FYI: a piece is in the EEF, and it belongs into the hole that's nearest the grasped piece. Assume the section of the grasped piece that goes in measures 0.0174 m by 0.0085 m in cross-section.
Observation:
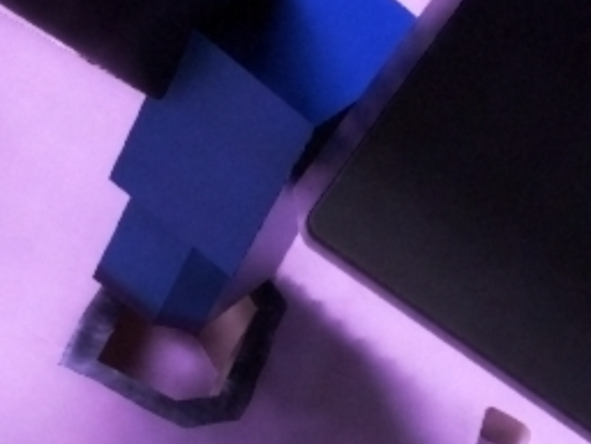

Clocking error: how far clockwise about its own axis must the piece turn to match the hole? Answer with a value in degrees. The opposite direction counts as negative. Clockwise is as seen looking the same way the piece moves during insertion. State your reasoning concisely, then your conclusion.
Across its lower end, its midline runs from (154, 235) to (238, 301)
Matched to the hole, that would run from (147, 242) to (244, 294)
So it's rolled about 17° clockwise
So: -17
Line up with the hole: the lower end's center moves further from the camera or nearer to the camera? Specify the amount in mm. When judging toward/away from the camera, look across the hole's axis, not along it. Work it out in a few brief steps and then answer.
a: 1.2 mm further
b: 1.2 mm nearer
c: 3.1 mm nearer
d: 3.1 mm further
Lower end at (196, 268), hole at (187, 319)
Gap along the axis ≈ 2.6 mm
Pushed straight in, it lands at (185, 290)
Its miss has a component of 24.8 px further from the camera
Scale that way ≈ 7.92 px/mm
Offset = 24.8 / 7.92 = 3.1 mm
So: c
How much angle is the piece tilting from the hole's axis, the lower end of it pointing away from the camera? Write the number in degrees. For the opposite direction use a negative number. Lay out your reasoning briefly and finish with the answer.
If it were straight, the piece would be seen about 50° from end-on
It's seen about 51° from end-on
Its rear end leans 51 - 50 = 1° further from the camera, so its lower end points nearer to the camera
So: -1
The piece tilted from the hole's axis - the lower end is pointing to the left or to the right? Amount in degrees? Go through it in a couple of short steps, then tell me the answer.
Lower end at (196, 268)
20 mm back along its center line: (293, 85)
If it were straight, that would be at (295, 88)
The difference has a component of 3.1 px to the left
At about 14.18 px/mm, that's 3.1 / 14.18 = 0.2 mm
Its rear end leans asin(0.2 / 20) = 1° that way, so its lower end points to the right
So: 1° right
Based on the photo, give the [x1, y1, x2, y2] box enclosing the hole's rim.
[99, 232, 258, 399]
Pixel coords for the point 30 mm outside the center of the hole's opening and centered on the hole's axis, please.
(342, 42)
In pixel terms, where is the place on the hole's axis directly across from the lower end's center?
(199, 298)
